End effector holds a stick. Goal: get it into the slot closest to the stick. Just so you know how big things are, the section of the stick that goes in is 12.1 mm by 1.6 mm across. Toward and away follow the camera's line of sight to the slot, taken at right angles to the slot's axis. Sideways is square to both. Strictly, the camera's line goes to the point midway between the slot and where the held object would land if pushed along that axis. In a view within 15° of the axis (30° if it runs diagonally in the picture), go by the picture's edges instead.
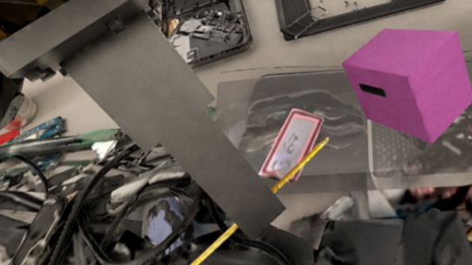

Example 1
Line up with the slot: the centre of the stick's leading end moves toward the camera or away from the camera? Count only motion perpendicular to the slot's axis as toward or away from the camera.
toward

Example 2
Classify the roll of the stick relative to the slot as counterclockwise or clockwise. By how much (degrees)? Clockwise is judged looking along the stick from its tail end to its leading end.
counterclockwise, 34°

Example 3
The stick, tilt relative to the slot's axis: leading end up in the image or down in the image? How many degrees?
up, 1°

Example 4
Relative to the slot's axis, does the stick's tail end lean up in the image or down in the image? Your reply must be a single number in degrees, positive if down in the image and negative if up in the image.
1

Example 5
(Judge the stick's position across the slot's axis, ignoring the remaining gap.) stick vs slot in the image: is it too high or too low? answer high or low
low

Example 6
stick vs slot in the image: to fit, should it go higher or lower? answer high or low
high

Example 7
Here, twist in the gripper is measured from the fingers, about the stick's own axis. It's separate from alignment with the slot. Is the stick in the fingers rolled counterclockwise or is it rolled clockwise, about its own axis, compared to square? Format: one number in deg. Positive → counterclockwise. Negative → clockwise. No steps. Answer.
23

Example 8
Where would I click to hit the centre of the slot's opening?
[371, 89]

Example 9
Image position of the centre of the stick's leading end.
[327, 137]

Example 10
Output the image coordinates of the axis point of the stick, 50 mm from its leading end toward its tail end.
[234, 225]

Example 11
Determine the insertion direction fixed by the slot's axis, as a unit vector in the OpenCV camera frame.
[0.74, -0.61, 0.28]

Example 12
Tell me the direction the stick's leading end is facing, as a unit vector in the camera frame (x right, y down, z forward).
[0.73, -0.63, 0.26]

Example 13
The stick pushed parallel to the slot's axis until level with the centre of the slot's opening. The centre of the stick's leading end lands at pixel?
[373, 96]
